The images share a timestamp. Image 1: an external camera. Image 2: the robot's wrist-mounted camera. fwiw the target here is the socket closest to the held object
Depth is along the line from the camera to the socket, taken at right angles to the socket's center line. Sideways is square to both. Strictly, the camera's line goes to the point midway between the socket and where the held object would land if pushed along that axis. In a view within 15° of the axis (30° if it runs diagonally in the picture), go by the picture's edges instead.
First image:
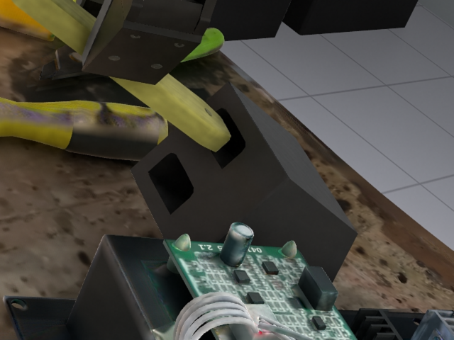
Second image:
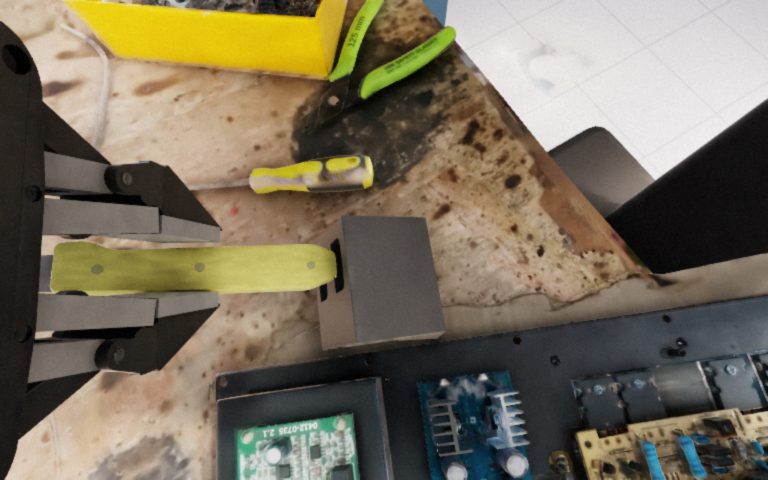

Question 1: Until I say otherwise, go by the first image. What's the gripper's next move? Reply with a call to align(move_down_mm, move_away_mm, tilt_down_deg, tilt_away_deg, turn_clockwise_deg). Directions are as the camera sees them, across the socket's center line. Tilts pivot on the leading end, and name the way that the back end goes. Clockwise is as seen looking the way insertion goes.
align(-0.2, 0.0, -1, -1, -1)

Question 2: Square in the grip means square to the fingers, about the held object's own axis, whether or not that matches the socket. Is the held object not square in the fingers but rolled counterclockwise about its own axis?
yes
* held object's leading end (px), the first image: (220, 135)
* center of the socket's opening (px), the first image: (222, 136)
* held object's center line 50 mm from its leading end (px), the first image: (133, 71)
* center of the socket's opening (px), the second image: (337, 265)
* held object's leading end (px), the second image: (334, 265)
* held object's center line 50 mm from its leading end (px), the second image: (225, 268)
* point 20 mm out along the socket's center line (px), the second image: (297, 266)
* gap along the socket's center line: 1.2 mm
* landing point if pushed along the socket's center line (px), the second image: (337, 265)
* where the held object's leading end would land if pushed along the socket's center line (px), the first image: (222, 137)
